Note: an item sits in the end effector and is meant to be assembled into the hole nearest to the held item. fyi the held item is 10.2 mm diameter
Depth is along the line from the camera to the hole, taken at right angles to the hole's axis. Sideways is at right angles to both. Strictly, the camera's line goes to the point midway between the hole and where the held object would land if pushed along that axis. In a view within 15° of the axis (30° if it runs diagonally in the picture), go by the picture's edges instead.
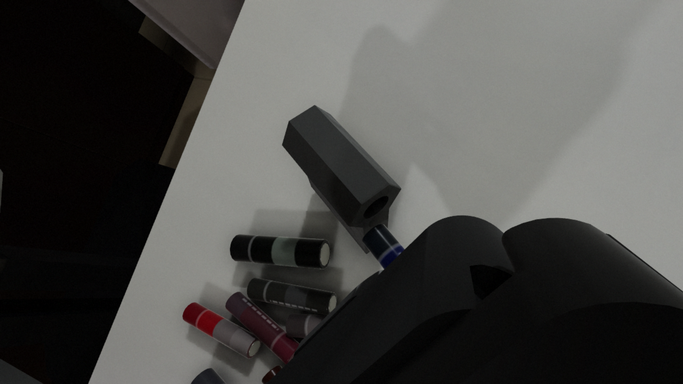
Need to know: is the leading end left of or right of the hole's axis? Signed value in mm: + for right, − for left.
-6.9

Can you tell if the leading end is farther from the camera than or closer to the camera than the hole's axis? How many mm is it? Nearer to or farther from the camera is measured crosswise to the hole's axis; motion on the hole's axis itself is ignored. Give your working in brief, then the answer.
Leading end at [371, 230], hole at [376, 207]
Gap along the axis ≈ 3.1 mm
Pushed straight in, it lands at [365, 224]
Its miss has a component of 6.4 px farther from the camera
Scale that way ≈ 0.89 px/mm
Offset = 6.4 / 0.89 = 7.2 mm
So: farther, 7.2 mm
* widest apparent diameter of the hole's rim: 32 px
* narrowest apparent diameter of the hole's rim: 11 px
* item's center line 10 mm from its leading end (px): [388, 251]
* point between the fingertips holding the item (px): [430, 301]
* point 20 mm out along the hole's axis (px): [413, 249]
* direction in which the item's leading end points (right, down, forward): [-0.58, -0.70, 0.42]
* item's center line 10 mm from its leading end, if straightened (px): [388, 250]
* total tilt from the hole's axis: 1°
